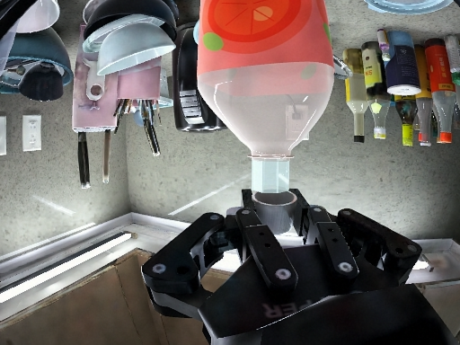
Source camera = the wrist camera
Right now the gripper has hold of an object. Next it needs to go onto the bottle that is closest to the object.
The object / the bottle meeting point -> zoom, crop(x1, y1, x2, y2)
crop(220, 150, 320, 250)
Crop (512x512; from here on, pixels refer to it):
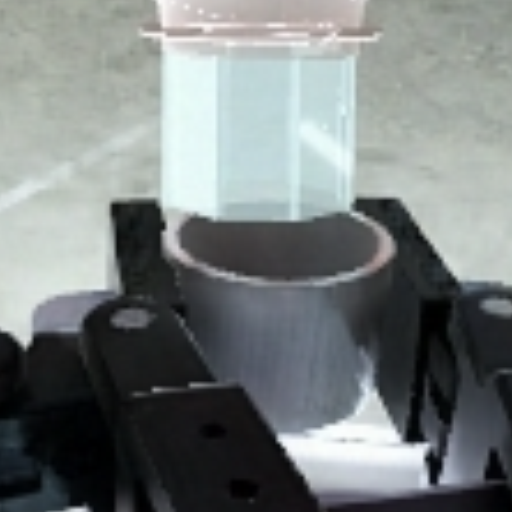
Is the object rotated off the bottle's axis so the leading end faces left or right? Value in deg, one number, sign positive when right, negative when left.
2
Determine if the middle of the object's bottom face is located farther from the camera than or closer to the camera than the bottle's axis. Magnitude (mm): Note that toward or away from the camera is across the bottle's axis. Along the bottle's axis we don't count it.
Can't tell exactly from this view: somewhere between 7.0 mm closer and 6.0 mm farther. A closer look or another angle would help.
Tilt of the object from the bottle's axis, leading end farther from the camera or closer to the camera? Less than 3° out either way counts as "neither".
Closer
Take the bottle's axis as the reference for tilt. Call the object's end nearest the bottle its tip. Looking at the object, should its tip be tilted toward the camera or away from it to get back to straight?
away
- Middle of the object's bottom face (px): [279, 236]
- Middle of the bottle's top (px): [256, 198]
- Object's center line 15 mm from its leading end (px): [271, 333]
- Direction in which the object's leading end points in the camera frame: [-0.01, -0.96, -0.29]
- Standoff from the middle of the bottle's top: 5.0 mm
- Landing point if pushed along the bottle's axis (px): [280, 200]
